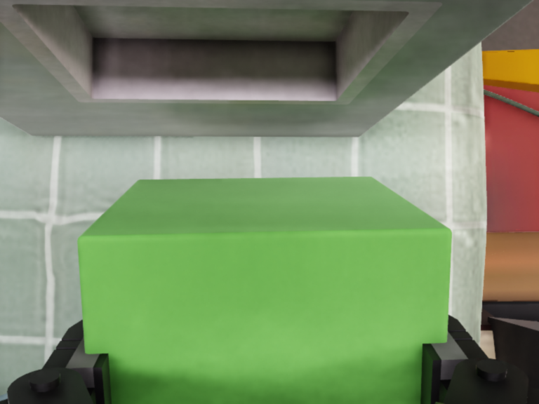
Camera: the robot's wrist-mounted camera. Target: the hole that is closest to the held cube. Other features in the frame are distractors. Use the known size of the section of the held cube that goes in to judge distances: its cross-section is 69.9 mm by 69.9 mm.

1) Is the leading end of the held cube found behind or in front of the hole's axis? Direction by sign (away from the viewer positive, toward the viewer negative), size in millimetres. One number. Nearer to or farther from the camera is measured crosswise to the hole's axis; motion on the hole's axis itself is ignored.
4.6
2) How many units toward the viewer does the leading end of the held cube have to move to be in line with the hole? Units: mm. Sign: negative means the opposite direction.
4.6
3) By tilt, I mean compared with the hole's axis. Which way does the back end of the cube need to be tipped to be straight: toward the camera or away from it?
The back end needs to be tipped toward the camera.
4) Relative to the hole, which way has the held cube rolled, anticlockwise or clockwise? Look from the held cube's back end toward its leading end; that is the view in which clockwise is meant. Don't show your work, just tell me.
anticlockwise
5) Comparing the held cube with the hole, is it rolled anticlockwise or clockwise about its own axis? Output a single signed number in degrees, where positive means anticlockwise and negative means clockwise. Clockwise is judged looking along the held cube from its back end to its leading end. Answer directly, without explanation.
2
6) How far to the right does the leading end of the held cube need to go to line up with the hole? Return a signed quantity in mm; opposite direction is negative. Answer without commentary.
-10.3
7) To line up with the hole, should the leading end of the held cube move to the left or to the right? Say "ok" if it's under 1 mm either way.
left
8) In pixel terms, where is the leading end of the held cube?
(260, 198)
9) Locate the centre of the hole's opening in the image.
(216, 64)
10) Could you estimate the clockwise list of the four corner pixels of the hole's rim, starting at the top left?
(9, 3), (410, 11), (337, 100), (92, 98)
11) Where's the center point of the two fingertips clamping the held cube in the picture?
(264, 335)
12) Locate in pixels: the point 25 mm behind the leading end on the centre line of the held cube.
(261, 298)
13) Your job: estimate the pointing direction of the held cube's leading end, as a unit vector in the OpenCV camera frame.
[-0.01, -0.98, -0.18]
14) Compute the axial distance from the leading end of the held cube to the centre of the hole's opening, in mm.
31.1
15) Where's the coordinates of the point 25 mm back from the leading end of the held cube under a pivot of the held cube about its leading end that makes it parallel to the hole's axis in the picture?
(261, 304)
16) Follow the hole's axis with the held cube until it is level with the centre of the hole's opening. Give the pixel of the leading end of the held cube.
(259, 70)
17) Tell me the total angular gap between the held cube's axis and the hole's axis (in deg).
15
